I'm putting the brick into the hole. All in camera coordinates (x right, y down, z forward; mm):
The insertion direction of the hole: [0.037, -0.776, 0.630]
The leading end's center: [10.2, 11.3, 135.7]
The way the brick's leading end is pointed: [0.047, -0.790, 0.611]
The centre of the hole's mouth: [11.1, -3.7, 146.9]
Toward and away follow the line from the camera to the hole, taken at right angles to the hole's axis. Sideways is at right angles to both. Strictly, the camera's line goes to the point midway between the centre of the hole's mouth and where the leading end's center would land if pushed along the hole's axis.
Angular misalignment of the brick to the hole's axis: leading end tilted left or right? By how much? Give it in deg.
Right, 1°

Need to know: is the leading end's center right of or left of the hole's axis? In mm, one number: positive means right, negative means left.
-0.3

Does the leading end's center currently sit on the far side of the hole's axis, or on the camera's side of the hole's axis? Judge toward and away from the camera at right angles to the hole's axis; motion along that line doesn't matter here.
Far side

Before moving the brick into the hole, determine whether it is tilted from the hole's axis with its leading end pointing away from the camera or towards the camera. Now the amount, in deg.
Towards, 1°
